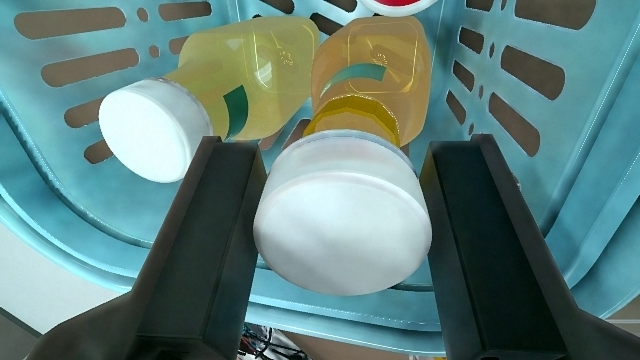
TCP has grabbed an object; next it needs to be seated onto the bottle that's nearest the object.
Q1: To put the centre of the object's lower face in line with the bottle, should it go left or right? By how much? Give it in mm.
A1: 1.9 mm left

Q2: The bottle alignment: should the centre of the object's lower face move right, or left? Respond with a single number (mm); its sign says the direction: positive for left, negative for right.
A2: 1.9

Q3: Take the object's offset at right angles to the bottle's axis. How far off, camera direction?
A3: 2.1 mm too close to the camera.

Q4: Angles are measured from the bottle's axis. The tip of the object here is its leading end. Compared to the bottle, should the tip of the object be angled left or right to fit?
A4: Right.

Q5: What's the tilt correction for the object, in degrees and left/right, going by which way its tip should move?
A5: 10.3° right
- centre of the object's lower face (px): (341, 196)
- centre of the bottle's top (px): (347, 156)
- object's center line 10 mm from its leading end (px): (340, 223)
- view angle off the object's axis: 39.5°
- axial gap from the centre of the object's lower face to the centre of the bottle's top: 25.1 mm
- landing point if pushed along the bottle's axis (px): (354, 152)
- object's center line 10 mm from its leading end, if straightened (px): (333, 221)
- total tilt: 10.4°
